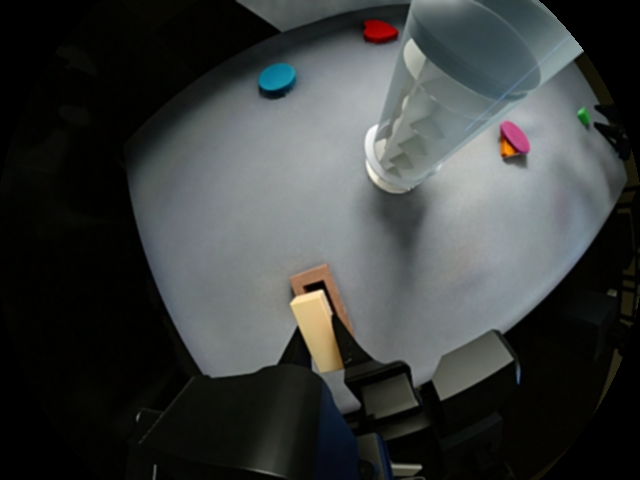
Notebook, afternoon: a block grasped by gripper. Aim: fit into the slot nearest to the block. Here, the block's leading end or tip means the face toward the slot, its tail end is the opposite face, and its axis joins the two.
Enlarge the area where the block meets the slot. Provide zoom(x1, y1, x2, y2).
zoom(260, 250, 400, 390)
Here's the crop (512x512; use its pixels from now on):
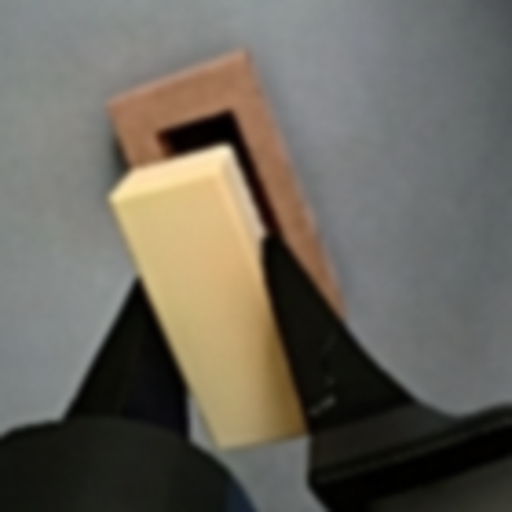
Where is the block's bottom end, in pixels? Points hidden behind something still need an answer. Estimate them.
(230, 282)
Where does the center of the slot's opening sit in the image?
(230, 211)
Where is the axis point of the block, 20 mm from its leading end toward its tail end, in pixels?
(221, 319)
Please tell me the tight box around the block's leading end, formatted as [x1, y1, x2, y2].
[135, 144, 322, 400]
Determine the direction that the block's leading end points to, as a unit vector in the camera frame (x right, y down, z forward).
[0.10, 0.02, 0.99]
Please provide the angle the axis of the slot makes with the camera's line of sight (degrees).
19 deg
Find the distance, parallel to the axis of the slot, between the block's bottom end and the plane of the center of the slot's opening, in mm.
Unclear from this far: roughly 68 to 95 mm. A closer look would help.
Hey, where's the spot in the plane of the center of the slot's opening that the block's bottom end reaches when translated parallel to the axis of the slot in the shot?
(255, 177)
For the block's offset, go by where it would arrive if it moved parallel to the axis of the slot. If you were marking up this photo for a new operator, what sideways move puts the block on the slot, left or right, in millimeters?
Left, 4.8 mm
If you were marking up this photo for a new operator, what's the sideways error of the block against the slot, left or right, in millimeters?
Right, 4.8 mm
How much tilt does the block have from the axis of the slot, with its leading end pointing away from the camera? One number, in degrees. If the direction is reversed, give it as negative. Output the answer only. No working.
2
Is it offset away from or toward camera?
Toward
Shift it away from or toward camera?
Away
